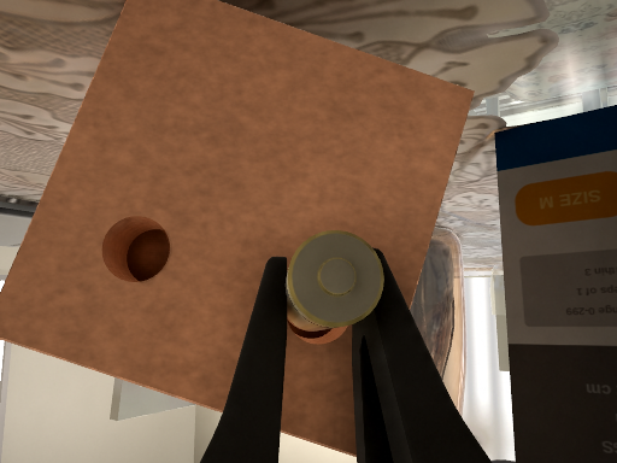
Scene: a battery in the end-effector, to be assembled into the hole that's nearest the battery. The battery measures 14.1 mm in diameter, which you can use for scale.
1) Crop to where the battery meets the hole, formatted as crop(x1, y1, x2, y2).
crop(230, 220, 370, 360)
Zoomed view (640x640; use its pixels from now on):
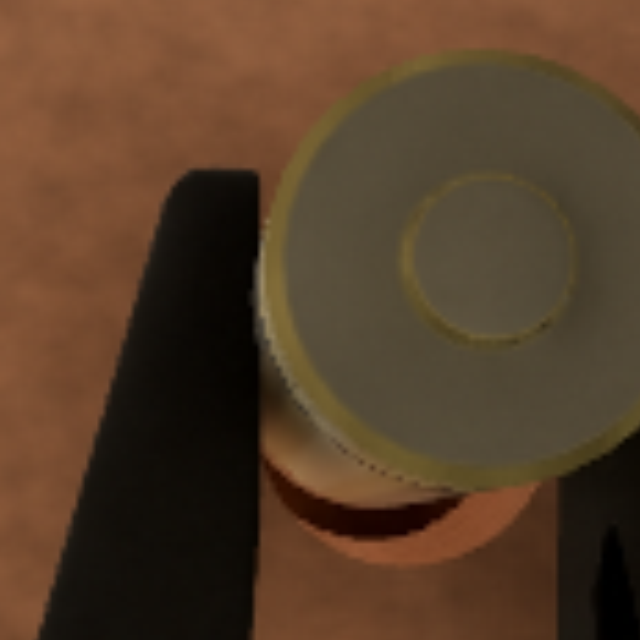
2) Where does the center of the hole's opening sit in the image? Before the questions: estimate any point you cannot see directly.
(405, 413)
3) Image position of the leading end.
(371, 370)
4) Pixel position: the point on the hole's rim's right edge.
(555, 413)
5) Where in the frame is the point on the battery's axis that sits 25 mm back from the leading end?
(416, 327)
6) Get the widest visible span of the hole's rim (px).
303 px
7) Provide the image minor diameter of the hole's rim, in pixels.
297 px
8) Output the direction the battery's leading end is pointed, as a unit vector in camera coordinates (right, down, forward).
[-0.07, 0.20, 0.98]
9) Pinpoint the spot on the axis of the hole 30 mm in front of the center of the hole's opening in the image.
(477, 419)
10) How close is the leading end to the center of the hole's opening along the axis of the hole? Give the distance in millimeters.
Unclear from nearly end-on: about 0 to 14 mm. A look from the side would help.
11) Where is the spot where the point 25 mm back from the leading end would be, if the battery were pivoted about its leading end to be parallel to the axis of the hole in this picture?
(421, 364)
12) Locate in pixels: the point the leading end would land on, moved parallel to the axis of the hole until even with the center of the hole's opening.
(365, 370)
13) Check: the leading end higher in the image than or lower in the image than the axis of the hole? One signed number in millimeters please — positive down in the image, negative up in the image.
-2.3
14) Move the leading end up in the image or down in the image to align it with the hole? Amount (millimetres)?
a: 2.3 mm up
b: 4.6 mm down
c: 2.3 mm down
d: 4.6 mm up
c
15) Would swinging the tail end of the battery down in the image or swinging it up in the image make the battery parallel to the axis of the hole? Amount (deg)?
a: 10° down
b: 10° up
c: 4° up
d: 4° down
d
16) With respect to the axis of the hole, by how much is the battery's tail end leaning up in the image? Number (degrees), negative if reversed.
4
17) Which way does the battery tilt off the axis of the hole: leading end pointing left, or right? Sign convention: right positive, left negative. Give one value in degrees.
0
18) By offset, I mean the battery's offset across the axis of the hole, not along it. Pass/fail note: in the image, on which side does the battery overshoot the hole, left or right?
Left
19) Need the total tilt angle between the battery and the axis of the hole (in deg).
4°
